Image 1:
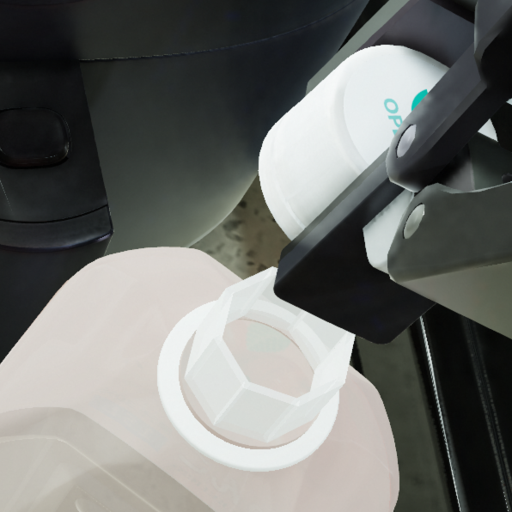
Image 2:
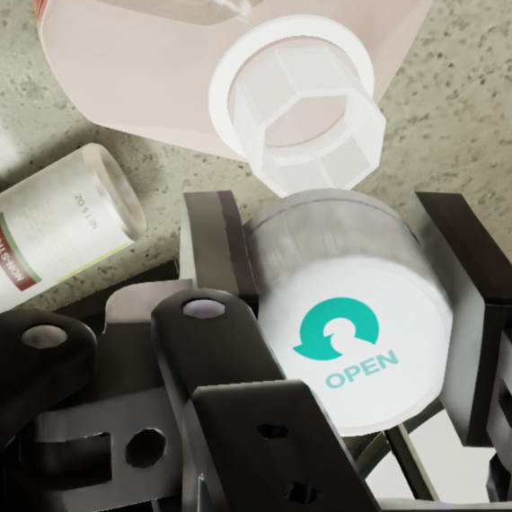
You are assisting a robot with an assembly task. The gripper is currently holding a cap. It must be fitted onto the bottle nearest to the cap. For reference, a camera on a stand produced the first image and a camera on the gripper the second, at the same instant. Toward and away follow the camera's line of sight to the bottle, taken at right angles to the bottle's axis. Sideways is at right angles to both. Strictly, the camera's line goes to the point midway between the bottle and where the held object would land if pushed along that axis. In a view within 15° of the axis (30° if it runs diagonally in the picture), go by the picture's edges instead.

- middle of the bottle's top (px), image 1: [285, 335]
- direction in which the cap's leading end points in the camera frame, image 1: [-0.48, 0.49, 0.73]
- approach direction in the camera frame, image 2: [-0.11, -0.55, 0.83]

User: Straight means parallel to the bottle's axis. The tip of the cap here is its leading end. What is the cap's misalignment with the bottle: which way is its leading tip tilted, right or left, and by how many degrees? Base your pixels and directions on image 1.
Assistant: Left, 5.4 degrees

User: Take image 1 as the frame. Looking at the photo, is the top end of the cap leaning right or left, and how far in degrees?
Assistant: Right, 5.4°
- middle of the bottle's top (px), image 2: [319, 147]
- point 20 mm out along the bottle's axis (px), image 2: [353, 208]
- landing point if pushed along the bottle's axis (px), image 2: [268, 167]
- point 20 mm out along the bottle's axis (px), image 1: [324, 287]

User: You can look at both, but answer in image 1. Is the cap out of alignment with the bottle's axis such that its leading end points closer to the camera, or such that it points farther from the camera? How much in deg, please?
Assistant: closer, 11.0°

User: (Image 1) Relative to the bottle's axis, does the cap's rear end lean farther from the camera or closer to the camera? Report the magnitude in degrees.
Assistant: farther, 11.0°

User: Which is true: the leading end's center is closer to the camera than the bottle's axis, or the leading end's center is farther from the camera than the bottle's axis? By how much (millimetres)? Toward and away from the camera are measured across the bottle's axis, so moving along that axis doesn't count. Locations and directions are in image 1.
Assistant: farther, 7 mm

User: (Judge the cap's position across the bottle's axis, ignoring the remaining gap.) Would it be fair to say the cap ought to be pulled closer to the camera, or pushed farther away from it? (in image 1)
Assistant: pulled
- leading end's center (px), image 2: [321, 280]
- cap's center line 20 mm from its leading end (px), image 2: [344, 348]
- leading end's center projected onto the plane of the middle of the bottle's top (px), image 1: [276, 281]
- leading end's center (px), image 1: [344, 193]
